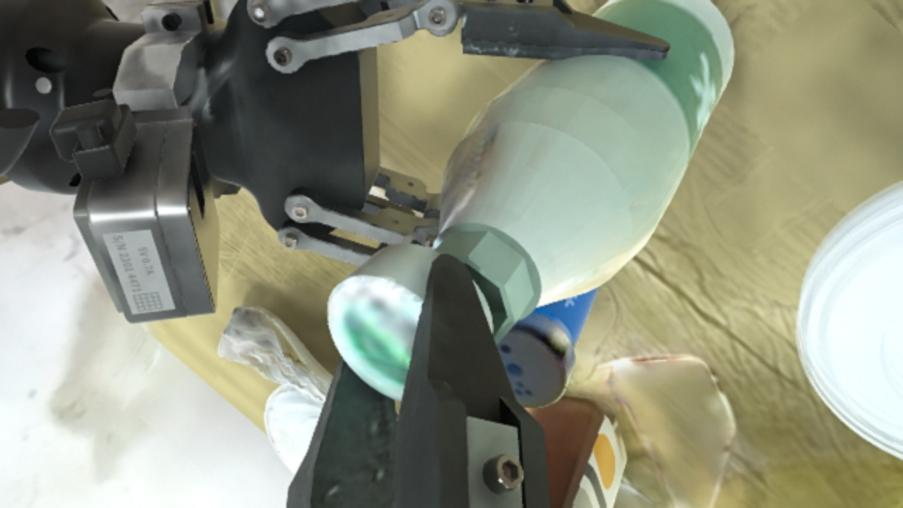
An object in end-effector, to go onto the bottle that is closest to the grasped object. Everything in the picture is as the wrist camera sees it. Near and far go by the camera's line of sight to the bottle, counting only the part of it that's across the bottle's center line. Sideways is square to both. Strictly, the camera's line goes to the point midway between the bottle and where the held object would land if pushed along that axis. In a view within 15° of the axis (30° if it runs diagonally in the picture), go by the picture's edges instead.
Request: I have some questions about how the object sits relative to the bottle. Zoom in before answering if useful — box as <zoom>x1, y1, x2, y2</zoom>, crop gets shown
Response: <zoom>250, 130, 500, 380</zoom>
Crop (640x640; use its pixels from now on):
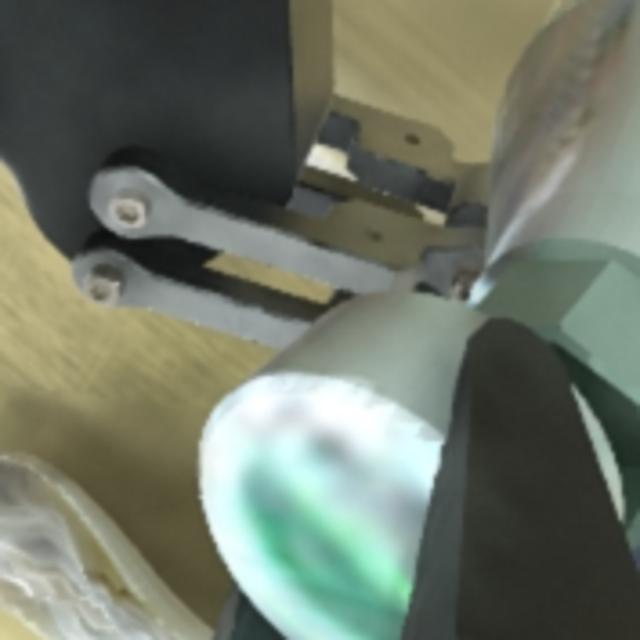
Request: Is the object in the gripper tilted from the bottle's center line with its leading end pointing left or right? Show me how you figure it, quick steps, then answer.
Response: Leading end at [455, 451]
10 mm back along its center line: [389, 521]
If it were straight, that would be at [394, 526]
The difference has a component of 6.8 px left
At about 13.09 px/mm, that's 6.8 / 13.09 = 0.5 mm
Its tail end leans asin(0.5 / 10) = 3° that way, so its leading end points right
Final answer: Right
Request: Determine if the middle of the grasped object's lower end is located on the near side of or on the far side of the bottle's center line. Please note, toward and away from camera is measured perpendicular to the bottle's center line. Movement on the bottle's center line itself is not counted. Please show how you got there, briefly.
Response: Leading end at [455, 451], bottle at [543, 444]
Gap along the axis ≈ 9.5 mm
Pushed straight on, it lands at [508, 386]
Its miss has a component of 24.1 px to the near side
Scale that way ≈ 8.27 px/mm
Offset = 24.1 / 8.27 = 2.9 mm
Final answer: Near side
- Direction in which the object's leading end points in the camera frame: [0.48, -0.48, 0.73]
